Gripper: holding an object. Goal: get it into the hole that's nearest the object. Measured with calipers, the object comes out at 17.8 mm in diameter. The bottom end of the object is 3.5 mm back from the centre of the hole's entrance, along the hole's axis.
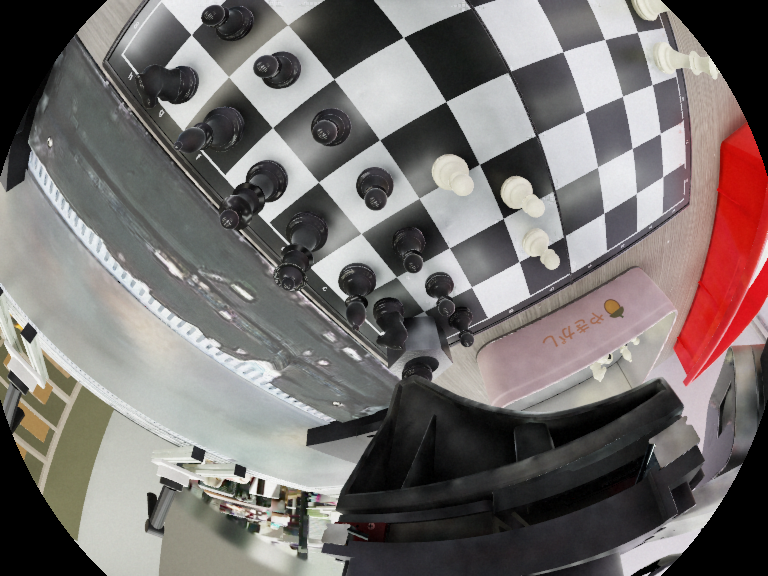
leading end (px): (416, 371)
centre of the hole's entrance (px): (421, 366)
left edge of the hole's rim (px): (403, 369)
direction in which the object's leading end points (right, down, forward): [0.02, -0.49, 0.87]
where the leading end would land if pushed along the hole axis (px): (415, 367)
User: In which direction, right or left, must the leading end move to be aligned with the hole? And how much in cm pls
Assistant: right, 0.3 cm
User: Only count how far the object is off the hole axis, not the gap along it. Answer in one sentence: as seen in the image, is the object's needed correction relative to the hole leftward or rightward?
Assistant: Its needed correction is rightward.
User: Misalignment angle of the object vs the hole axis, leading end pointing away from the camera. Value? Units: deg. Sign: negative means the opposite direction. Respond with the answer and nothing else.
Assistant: 11
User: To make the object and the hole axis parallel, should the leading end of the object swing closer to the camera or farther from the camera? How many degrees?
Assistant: closer, 11°
